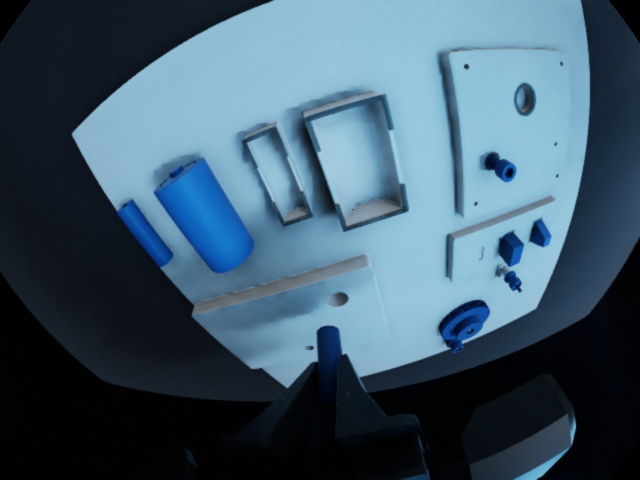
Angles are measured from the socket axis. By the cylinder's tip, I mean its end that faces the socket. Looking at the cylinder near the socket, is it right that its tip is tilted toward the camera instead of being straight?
No
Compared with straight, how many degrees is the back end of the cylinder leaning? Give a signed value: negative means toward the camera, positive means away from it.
-5°
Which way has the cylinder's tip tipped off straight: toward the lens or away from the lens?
Away from the lens, by 5°.
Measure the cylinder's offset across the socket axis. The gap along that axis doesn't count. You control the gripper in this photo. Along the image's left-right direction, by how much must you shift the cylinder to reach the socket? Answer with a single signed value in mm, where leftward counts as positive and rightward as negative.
-9.9 mm
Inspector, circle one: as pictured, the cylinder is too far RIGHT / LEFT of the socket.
Left
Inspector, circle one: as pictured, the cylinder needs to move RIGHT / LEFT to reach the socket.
Right
